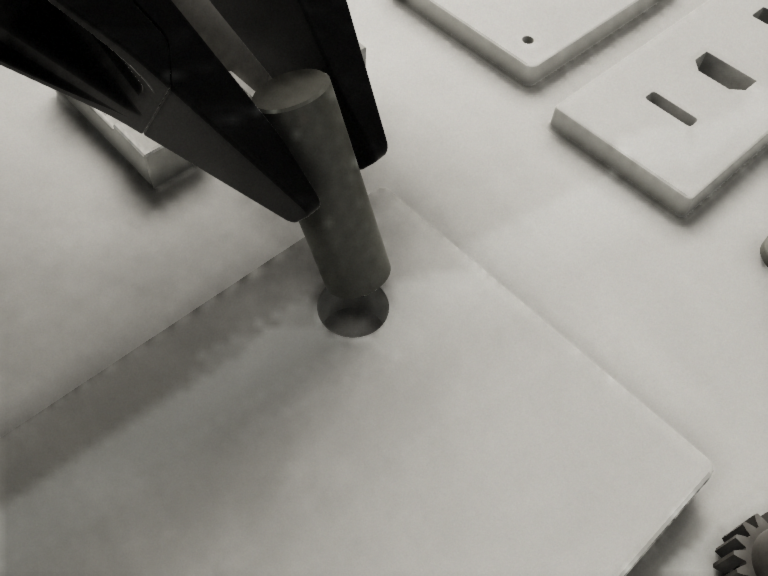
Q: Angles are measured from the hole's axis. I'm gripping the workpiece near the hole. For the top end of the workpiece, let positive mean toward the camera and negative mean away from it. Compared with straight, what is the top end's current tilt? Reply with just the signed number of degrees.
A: -14
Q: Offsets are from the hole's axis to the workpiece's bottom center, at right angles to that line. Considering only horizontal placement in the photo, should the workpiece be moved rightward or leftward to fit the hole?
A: It should be moved leftward.
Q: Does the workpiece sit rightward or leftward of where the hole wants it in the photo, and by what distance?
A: Rightward, 1 mm
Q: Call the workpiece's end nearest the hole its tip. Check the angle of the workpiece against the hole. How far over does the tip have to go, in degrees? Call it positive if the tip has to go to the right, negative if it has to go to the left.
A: -16°
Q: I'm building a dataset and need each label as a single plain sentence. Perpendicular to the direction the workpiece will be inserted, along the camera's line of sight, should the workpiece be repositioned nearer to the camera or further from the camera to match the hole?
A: It should be repositioned nearer to the camera.
